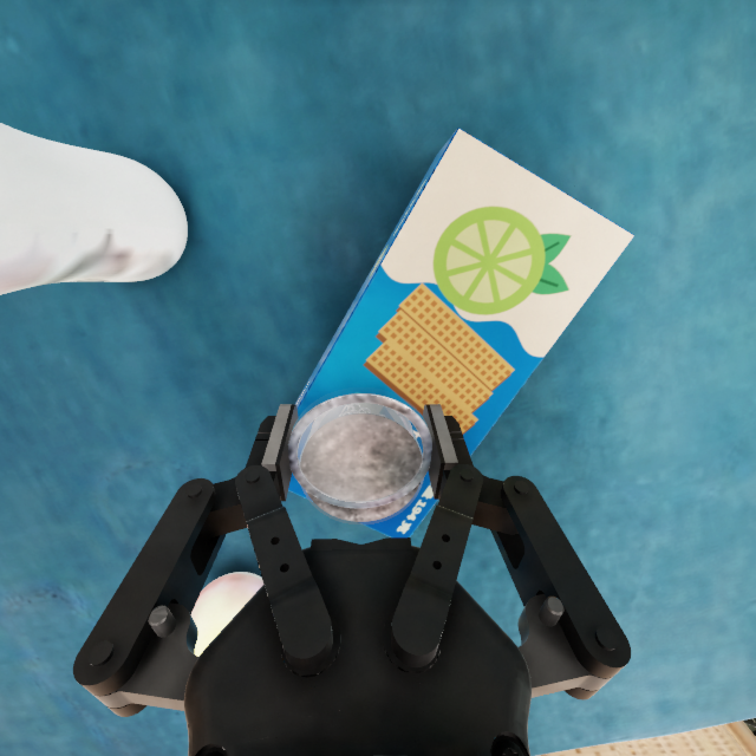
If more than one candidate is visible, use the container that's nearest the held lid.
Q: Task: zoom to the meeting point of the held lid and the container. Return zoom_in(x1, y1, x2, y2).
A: zoom_in(150, 310, 490, 650)
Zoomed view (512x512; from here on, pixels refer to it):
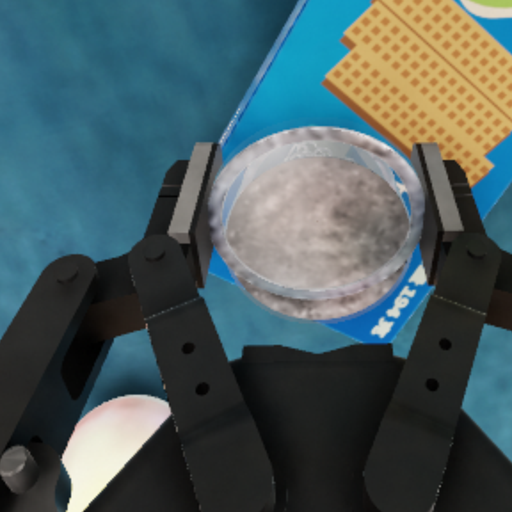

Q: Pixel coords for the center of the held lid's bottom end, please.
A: [317, 207]

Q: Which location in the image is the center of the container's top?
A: [319, 242]

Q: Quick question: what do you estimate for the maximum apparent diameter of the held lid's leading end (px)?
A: 211 px

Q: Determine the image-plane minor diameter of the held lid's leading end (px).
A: 167 px

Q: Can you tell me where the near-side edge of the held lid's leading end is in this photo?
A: [317, 116]

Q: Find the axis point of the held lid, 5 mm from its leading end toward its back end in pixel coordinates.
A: [317, 219]

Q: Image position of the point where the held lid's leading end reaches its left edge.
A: [211, 209]

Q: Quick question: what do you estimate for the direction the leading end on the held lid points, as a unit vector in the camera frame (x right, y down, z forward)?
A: [-0.06, -0.48, 0.88]

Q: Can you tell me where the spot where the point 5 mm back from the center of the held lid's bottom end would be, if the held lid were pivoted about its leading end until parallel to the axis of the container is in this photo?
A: [317, 216]

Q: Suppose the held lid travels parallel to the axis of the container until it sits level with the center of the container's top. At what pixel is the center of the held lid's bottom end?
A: [317, 195]

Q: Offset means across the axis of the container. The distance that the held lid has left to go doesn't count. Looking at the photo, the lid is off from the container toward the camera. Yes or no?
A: Yes

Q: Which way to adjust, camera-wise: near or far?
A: Far.

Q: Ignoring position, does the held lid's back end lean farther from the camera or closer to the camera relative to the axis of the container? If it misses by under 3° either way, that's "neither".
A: farther

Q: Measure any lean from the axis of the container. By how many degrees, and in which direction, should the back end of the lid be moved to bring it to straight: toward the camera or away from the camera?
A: 11°, toward the camera
